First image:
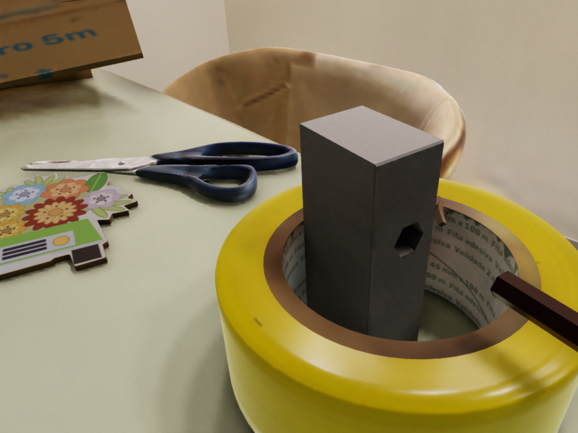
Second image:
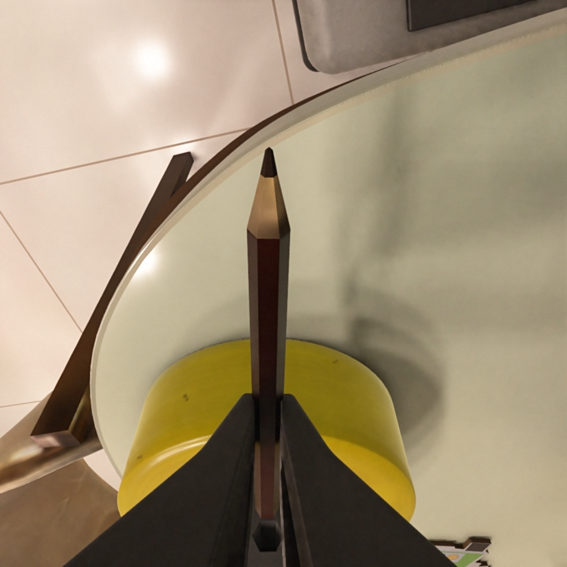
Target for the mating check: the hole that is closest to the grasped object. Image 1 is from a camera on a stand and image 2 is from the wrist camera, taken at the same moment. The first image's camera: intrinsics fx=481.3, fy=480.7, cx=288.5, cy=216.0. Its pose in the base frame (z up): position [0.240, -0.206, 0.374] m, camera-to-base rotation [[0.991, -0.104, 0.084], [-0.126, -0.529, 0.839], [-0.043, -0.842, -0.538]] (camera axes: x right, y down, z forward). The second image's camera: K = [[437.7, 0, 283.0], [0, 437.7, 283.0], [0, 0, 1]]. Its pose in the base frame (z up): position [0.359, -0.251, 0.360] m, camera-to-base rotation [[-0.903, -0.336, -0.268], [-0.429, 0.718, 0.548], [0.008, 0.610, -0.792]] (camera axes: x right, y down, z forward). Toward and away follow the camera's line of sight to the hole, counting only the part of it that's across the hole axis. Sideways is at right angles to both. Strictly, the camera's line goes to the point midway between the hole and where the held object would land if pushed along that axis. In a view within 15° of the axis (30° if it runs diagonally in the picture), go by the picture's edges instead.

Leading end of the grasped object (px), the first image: (499, 283)
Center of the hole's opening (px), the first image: (409, 239)
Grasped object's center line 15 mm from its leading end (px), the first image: (554, 317)
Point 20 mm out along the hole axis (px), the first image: (460, 273)
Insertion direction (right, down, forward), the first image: [-0.53, -0.44, 0.73]
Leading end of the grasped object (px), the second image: (267, 508)
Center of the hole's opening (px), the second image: (267, 535)
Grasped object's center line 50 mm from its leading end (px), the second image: (267, 416)
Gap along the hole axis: 0.032 m
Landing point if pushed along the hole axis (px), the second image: (268, 550)
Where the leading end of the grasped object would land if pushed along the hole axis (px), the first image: (410, 226)
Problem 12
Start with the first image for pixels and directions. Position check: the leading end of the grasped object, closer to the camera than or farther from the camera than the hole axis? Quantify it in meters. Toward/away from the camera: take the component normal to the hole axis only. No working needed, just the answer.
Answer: Closer, 0.003 m
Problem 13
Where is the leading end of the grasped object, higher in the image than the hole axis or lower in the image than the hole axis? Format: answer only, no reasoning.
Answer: Higher
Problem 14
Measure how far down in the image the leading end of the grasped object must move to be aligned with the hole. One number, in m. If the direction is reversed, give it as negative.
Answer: 0.004
